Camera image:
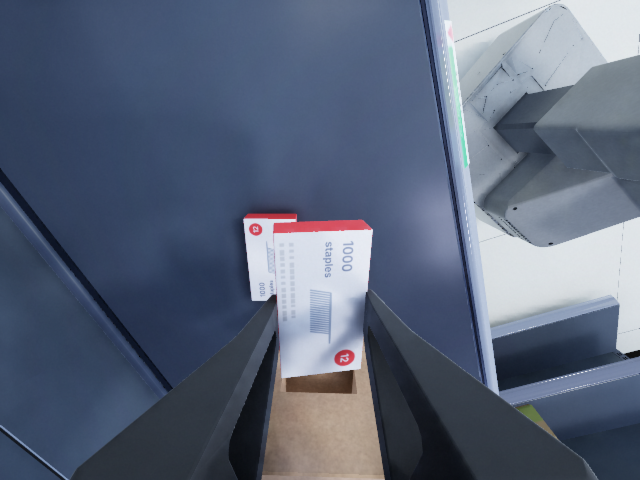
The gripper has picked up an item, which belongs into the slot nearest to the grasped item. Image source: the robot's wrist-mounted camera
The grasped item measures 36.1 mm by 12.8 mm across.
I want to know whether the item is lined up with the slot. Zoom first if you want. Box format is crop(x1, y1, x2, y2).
crop(50, 90, 440, 480)
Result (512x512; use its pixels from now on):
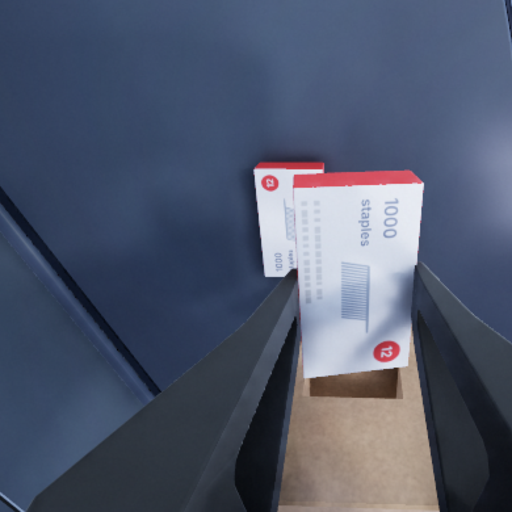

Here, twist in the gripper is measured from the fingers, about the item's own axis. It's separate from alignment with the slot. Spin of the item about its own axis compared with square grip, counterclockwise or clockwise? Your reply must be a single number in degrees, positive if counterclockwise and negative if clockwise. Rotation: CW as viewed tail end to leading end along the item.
+8

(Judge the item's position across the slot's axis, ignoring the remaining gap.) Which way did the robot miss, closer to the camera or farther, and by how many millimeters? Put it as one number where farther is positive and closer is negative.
-17.7 mm

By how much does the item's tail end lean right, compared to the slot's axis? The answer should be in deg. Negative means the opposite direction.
0

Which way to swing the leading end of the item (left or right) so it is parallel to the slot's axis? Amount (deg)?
0°

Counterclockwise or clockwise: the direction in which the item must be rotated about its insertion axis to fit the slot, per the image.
clockwise

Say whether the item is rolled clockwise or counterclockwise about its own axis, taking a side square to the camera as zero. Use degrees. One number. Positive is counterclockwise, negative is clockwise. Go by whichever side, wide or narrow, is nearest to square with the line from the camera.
+9
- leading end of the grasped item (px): [354, 358]
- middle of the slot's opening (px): [353, 378]
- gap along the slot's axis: 30.2 mm
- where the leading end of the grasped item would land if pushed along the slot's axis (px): [352, 417]
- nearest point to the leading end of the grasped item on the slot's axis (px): [354, 323]
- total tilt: 1°
